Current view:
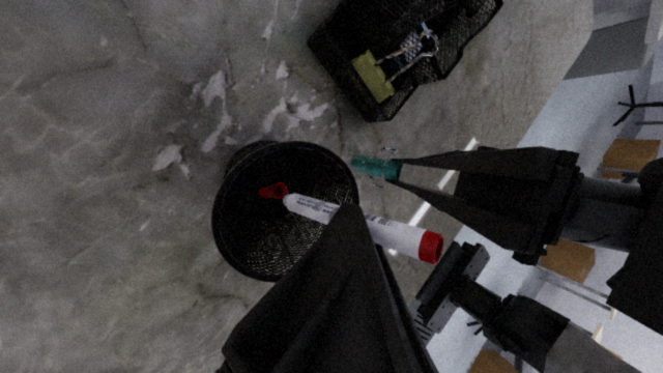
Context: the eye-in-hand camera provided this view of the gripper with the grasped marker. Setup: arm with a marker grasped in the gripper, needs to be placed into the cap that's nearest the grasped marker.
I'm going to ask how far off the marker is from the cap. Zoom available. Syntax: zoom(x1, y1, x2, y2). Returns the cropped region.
zoom(220, 160, 330, 270)
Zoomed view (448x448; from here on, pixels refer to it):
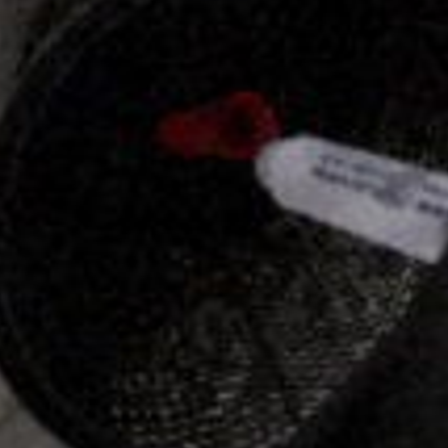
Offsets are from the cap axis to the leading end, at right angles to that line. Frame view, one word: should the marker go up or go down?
up
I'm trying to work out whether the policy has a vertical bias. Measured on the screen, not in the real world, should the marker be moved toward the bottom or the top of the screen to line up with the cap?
Top
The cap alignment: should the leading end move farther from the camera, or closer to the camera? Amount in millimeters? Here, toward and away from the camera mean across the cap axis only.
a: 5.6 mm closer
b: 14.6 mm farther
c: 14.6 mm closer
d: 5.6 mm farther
d
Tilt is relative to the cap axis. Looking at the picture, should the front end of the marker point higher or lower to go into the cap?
lower
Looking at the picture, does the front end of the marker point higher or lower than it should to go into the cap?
higher
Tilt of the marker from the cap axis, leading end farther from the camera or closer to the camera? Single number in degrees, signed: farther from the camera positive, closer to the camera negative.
-1
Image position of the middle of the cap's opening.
[247, 124]
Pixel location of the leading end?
[253, 157]
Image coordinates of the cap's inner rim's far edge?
[272, 121]
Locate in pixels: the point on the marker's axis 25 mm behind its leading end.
[331, 182]
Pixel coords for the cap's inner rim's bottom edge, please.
[250, 153]
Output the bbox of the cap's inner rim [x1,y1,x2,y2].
[220, 95, 272, 153]
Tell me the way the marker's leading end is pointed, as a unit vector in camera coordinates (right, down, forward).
[-0.73, -0.14, 0.67]
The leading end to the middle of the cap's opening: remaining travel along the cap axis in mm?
10.5 mm
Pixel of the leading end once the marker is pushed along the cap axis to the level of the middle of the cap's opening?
[227, 159]
